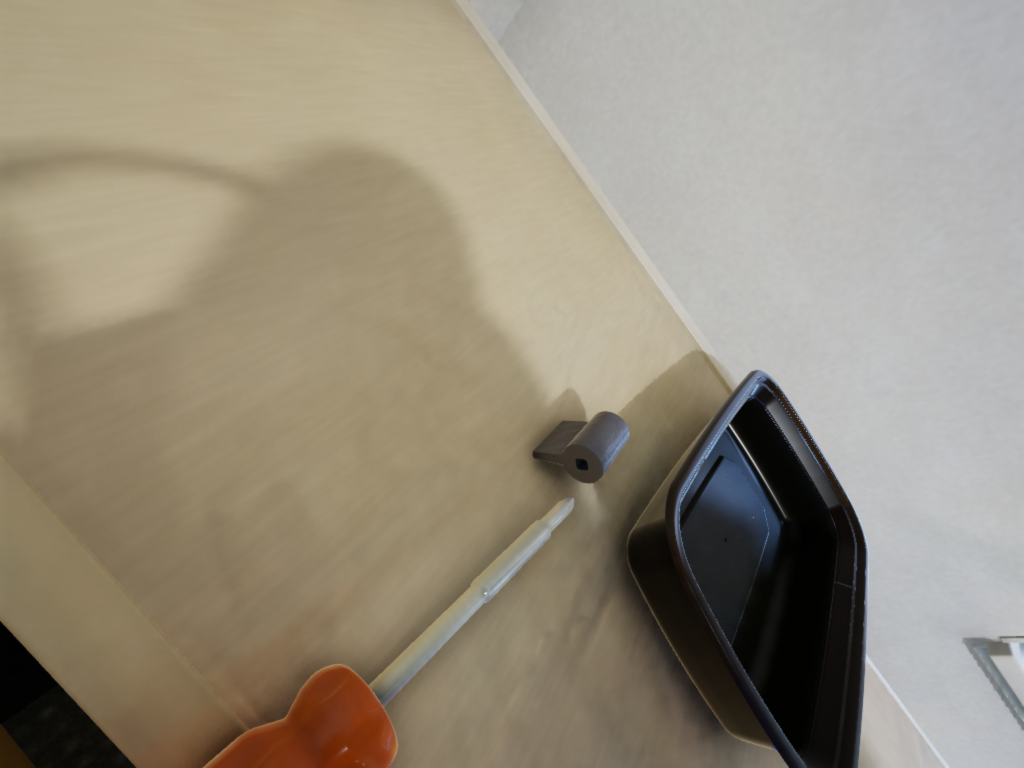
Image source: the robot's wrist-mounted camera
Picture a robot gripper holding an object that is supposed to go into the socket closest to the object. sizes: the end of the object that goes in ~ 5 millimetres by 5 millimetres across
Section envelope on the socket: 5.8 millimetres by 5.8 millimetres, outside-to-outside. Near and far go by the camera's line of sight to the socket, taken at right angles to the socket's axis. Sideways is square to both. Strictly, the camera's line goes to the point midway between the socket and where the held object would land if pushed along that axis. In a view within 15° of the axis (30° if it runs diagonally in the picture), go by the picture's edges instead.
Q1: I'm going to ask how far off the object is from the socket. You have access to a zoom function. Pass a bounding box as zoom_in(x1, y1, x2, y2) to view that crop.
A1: zoom_in(500, 410, 640, 550)
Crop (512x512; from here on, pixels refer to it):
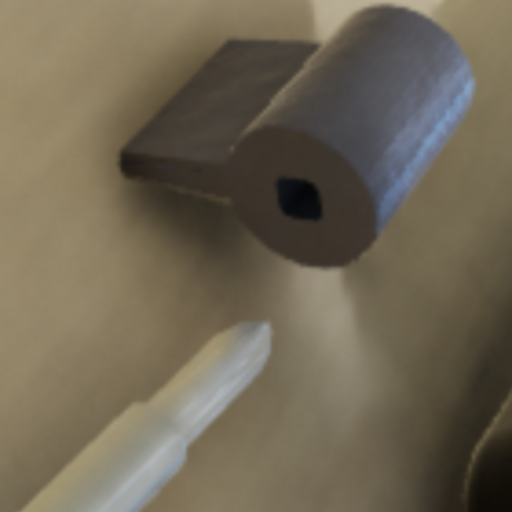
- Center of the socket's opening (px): [298, 199]
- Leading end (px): [266, 324]
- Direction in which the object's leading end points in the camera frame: [0.62, -0.35, 0.71]
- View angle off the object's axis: 47°
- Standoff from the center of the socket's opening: 18.3 mm
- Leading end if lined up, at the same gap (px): [228, 288]

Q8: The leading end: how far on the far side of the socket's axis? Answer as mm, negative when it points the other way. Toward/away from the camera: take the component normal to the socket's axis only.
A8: 0.6

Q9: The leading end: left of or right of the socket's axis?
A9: Right

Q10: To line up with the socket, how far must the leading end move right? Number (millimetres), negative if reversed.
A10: -5.7

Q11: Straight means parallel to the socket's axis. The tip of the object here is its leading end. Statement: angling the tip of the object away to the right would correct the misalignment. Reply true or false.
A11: false

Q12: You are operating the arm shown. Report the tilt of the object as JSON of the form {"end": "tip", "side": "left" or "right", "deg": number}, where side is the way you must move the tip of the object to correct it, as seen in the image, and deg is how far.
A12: {"end": "tip", "side": "left", "deg": 6}

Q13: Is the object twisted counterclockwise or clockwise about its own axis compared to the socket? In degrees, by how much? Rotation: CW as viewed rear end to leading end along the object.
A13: Unclear from this view: somewhere between 0° and 29° counterclockwise. A closer look or another angle would help.

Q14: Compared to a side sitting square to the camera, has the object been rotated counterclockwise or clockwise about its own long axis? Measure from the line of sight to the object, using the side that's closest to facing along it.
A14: Clockwise

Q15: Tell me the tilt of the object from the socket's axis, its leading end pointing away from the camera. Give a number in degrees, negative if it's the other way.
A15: 1
